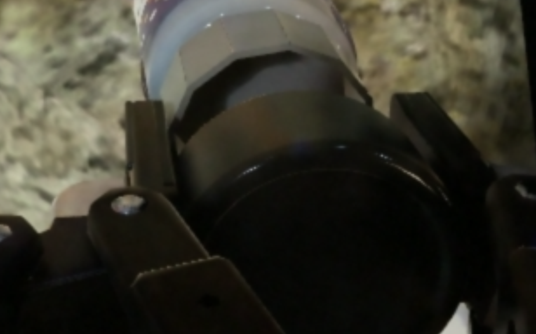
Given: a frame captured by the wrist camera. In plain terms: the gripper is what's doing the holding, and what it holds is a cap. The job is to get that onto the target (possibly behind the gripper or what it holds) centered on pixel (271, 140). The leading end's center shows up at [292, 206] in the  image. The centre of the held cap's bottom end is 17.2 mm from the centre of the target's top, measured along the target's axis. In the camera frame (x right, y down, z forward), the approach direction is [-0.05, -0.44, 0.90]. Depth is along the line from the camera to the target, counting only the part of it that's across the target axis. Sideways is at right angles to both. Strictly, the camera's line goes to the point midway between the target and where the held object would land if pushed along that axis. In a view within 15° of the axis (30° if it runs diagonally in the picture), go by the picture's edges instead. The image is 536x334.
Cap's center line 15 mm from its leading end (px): [311, 256]
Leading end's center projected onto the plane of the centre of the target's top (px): [274, 155]
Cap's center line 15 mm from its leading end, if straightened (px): [312, 260]

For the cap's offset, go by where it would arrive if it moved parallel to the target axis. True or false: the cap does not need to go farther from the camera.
True

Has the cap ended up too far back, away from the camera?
Yes

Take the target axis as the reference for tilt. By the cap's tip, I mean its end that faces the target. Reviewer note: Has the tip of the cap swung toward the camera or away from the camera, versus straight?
The tip has swung 3° away from the camera.
